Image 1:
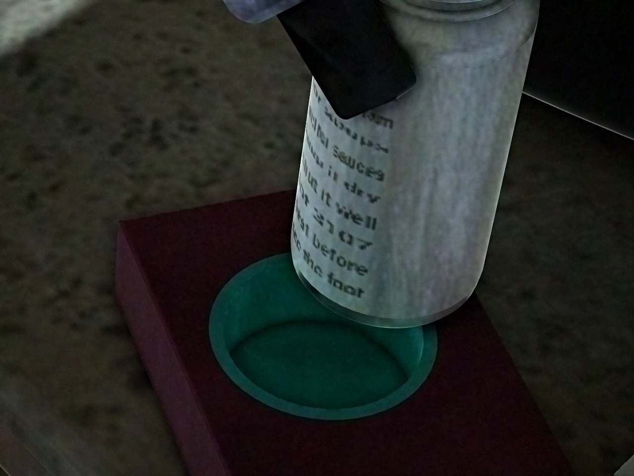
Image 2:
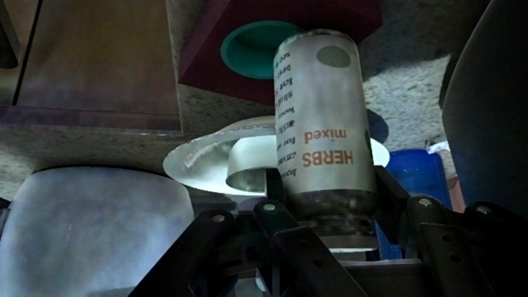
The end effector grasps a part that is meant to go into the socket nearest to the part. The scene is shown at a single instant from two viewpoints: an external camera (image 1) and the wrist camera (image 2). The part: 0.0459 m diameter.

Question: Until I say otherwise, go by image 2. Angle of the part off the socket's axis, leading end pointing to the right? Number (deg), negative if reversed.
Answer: 0

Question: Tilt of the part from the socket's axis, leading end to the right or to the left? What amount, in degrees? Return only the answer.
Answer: 0°

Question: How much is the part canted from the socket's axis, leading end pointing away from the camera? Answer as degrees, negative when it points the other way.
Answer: -1

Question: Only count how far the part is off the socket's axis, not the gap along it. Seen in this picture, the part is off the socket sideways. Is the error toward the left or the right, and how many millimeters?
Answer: Toward the right, 25.8 mm

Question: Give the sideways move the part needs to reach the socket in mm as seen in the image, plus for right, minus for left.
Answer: -25.8 mm
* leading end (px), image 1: (384, 264)
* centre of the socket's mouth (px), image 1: (323, 332)
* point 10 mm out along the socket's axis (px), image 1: (327, 302)
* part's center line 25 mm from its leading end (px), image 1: (398, 188)
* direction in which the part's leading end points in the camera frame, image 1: [-0.10, 0.70, 0.71]
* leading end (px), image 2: (314, 52)
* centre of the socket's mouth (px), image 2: (268, 53)
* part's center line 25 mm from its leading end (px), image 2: (318, 92)
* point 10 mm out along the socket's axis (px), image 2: (268, 68)
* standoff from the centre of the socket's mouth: 2.1 mm
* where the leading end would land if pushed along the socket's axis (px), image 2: (314, 49)
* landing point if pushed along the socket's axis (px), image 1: (383, 270)

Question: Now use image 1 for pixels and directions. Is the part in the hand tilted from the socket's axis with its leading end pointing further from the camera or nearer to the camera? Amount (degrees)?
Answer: 1° further
